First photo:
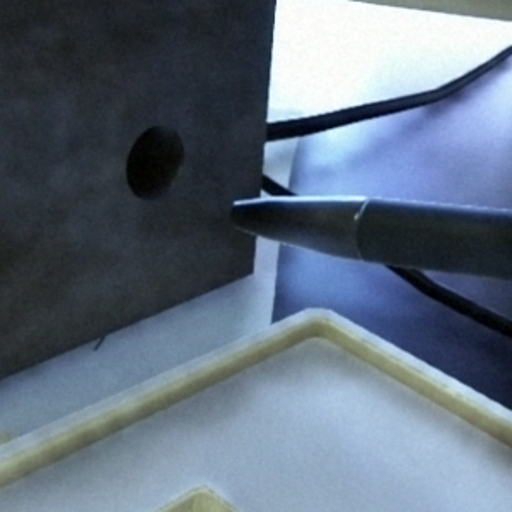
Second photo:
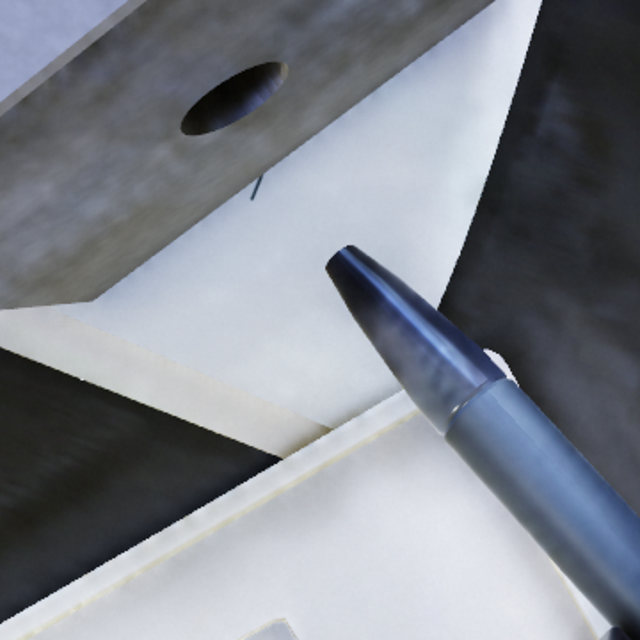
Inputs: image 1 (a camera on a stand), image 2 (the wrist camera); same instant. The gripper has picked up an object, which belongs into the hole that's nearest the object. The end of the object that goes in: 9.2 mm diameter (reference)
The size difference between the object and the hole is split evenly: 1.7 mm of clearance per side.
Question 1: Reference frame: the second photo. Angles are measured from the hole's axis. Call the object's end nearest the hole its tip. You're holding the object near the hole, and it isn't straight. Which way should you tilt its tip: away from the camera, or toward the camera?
toward
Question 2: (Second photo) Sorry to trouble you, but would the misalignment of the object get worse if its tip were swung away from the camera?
Yes
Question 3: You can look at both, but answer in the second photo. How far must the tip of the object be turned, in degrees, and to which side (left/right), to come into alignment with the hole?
7.6 degrees, right
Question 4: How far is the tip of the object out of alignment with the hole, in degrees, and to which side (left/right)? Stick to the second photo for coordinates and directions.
7.6 degrees, left
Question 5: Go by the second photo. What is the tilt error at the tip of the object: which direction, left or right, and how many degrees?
Left, 7.6°
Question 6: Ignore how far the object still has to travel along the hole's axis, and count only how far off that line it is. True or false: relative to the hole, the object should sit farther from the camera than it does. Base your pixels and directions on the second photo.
False
